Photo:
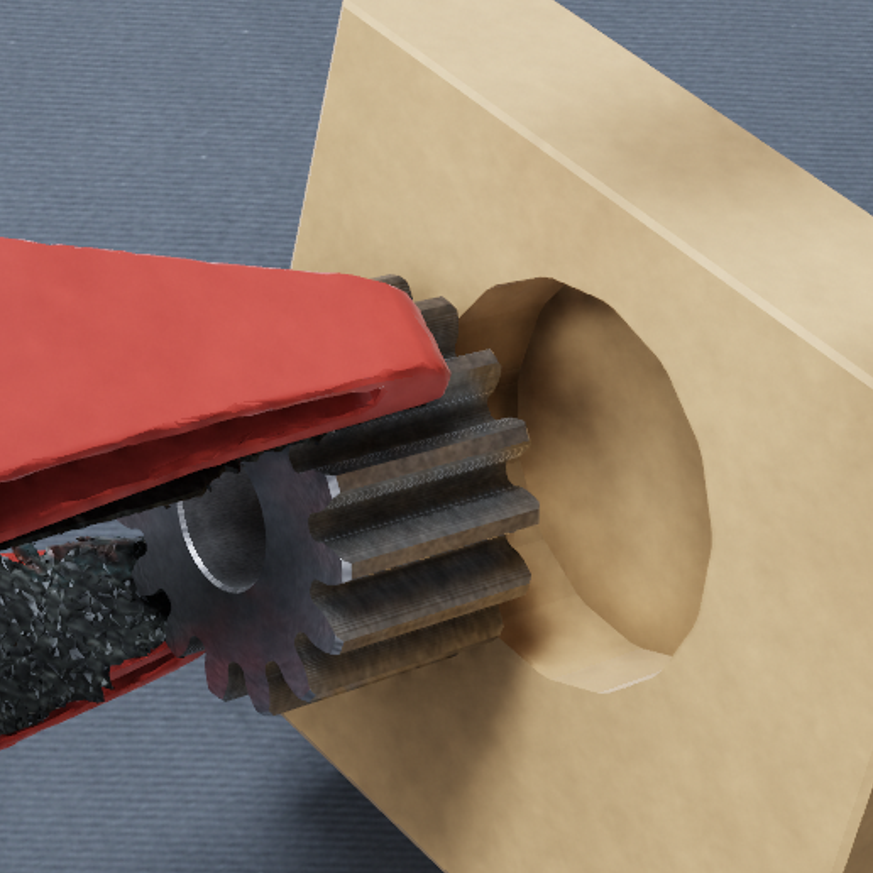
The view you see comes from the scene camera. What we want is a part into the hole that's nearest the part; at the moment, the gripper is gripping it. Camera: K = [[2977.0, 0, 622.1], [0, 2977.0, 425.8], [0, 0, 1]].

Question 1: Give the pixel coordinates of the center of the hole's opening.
(560, 486)

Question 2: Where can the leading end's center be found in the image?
(415, 465)

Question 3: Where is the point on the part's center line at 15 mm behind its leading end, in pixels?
(303, 496)

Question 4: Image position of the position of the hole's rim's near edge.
(700, 449)

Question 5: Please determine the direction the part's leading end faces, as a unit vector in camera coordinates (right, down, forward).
[0.74, -0.20, 0.64]

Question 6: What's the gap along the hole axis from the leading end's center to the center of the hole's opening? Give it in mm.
2.4 mm

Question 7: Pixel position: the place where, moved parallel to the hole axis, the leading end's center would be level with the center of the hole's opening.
(432, 460)

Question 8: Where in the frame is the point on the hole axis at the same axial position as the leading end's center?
(543, 491)

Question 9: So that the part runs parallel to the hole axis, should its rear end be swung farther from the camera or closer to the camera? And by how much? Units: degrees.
1° closer

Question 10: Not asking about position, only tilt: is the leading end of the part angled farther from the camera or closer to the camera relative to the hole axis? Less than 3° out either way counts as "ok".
ok

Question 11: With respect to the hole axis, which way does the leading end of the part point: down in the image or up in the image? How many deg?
0°

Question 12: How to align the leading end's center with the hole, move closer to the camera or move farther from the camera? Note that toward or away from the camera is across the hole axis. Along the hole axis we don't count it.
closer

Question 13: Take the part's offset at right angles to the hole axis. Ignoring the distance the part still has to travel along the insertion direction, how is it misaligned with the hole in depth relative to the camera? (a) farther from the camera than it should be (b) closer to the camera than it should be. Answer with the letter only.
a

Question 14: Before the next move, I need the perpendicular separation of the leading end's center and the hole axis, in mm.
20.7
